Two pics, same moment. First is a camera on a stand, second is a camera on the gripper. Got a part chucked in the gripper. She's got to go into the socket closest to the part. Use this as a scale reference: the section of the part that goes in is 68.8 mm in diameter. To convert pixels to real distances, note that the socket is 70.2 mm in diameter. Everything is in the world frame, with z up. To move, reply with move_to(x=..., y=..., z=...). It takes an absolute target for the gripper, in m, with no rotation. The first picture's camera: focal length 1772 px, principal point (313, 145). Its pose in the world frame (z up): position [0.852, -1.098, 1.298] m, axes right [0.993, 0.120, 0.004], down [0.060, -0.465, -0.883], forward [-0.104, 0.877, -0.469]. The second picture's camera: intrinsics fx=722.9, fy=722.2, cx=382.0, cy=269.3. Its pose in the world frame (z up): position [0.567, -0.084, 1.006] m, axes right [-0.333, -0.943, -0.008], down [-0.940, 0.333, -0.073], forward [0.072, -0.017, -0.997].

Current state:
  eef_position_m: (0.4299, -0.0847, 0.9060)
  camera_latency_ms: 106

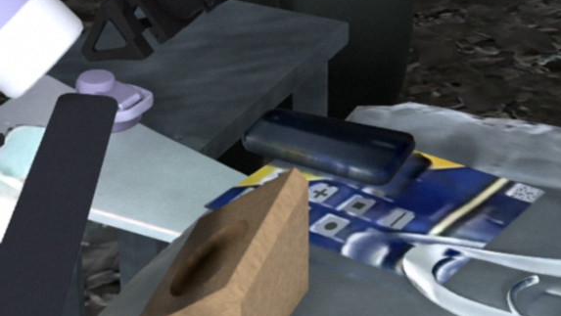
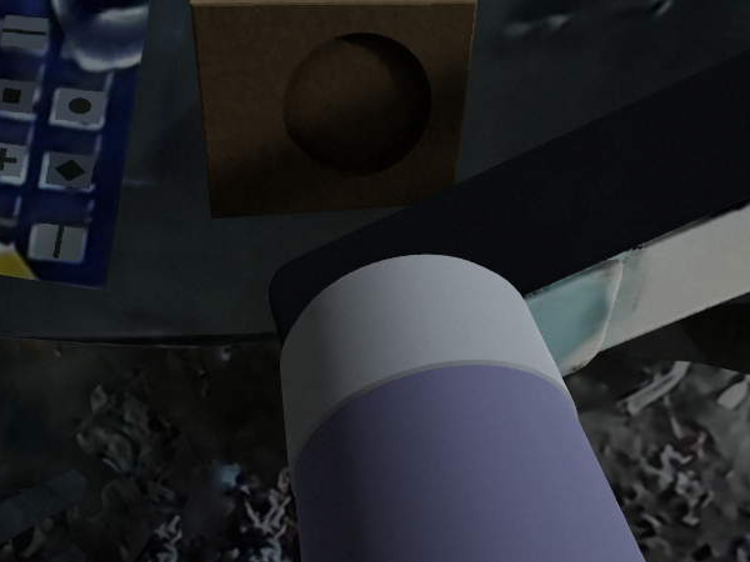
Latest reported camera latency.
106 ms

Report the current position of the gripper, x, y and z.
(0.4299, -0.0847, 0.9060)

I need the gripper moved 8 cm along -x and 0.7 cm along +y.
move_to(x=0.3499, y=-0.0777, z=0.9060)
